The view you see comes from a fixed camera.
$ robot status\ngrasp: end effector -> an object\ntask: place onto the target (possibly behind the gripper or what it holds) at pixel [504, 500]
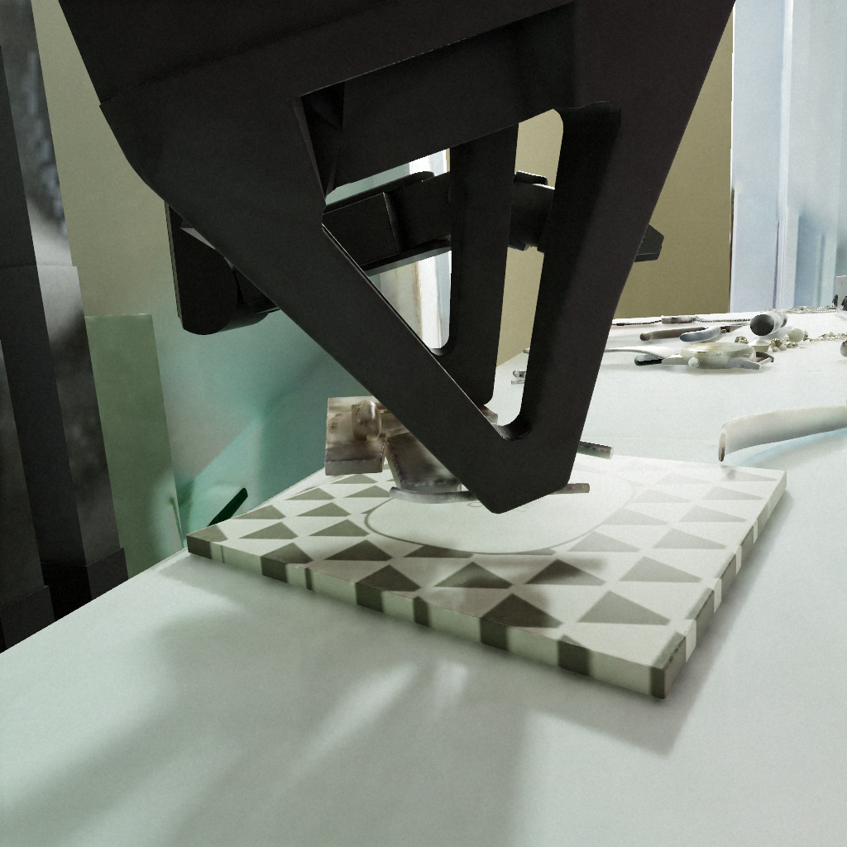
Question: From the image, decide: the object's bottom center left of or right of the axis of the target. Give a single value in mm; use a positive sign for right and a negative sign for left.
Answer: -12.7

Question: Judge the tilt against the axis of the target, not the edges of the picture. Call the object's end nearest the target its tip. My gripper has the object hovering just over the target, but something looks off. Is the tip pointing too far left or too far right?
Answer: Too far left.

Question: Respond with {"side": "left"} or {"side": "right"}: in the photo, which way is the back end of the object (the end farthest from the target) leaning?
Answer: {"side": "right"}

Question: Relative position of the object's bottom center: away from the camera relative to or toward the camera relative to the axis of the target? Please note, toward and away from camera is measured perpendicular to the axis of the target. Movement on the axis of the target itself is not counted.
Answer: Toward

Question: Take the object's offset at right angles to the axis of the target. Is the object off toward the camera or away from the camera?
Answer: toward the camera

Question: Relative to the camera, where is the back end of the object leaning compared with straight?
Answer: Toward the camera
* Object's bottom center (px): (440, 447)
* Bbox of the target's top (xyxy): [176, 439, 796, 671]
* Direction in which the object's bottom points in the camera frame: [-0.02, 0.92, 0.40]
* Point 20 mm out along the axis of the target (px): (500, 407)

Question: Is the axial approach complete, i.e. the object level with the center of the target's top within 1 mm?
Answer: No
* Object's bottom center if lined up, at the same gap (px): (501, 440)
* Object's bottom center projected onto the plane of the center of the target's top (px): (443, 508)
